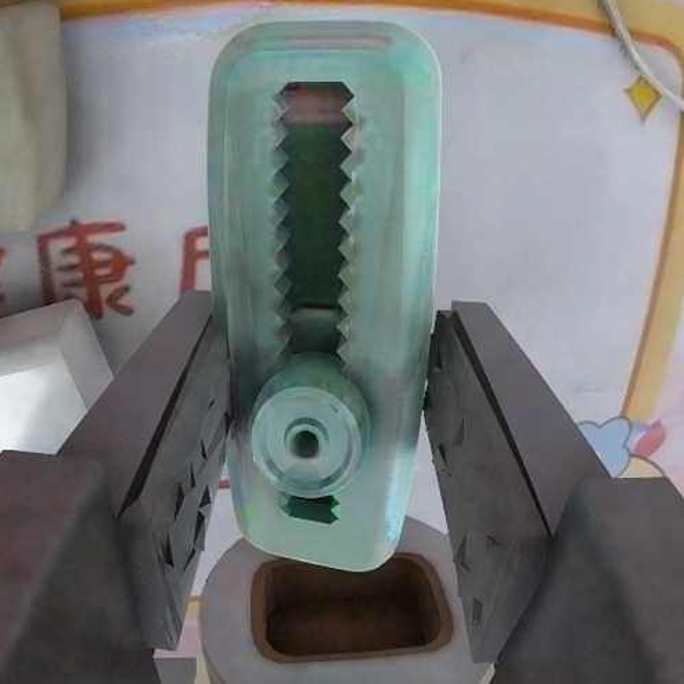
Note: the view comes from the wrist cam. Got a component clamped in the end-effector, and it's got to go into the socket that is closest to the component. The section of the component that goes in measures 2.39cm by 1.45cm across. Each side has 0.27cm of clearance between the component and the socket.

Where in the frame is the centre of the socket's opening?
(350, 604)
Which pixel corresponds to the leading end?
(322, 543)
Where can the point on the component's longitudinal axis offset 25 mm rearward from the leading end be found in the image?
(324, 404)
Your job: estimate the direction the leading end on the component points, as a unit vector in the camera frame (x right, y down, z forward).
[0.00, 0.88, 0.48]
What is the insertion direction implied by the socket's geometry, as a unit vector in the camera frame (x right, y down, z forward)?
[0.00, 0.88, 0.47]
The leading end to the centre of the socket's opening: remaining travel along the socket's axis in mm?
14.9 mm
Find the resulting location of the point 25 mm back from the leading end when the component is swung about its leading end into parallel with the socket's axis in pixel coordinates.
(326, 403)
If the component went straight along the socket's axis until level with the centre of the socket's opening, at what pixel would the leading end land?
(320, 604)
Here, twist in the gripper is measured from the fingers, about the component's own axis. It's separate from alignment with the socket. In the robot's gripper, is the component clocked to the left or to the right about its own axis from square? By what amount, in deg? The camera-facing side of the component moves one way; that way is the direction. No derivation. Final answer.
left, 12°
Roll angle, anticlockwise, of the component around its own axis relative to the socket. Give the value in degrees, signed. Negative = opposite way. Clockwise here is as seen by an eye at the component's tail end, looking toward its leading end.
-18
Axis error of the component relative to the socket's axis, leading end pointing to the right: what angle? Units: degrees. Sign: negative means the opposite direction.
0
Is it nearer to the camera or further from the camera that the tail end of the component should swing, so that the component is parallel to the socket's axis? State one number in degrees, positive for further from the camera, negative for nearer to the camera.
1
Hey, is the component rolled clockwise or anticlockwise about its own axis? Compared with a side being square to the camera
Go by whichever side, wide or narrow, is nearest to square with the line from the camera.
clockwise
